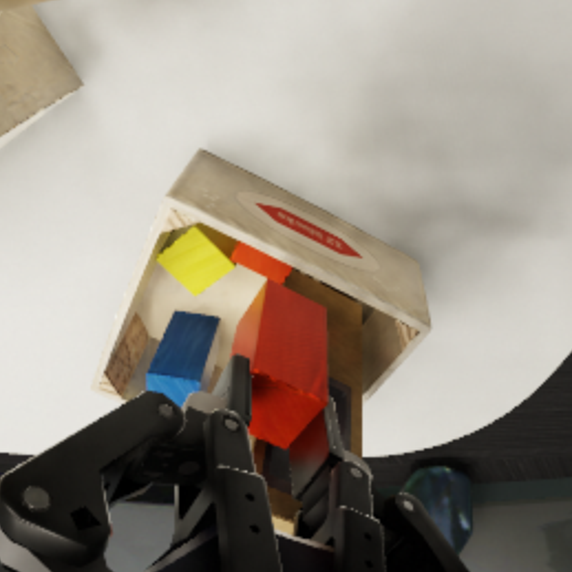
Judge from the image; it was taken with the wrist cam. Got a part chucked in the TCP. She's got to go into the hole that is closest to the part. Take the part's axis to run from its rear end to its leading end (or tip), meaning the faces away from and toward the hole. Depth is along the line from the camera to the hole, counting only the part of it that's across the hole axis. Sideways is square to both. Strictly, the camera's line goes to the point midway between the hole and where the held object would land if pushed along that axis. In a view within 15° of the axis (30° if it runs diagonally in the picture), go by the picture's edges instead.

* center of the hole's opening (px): [312, 429]
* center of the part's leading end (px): [258, 383]
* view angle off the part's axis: 51°
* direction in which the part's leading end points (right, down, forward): [-0.49, 0.66, 0.57]
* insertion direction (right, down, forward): [-0.47, 0.64, 0.61]
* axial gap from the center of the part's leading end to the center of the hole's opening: 2.8 mm
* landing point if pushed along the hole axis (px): [255, 387]
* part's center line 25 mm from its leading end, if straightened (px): [289, 342]
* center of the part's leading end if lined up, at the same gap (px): [316, 425]
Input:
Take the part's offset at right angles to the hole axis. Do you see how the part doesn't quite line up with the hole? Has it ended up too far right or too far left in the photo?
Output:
It's ended up too far left.
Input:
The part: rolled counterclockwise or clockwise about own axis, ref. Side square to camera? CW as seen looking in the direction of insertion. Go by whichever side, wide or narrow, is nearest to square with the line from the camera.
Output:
counterclockwise
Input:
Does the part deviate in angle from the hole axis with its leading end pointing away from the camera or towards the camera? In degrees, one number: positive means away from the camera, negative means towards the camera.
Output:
-3
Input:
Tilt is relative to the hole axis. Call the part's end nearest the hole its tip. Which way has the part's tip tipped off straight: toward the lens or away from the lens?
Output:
Toward the lens, by 3°.
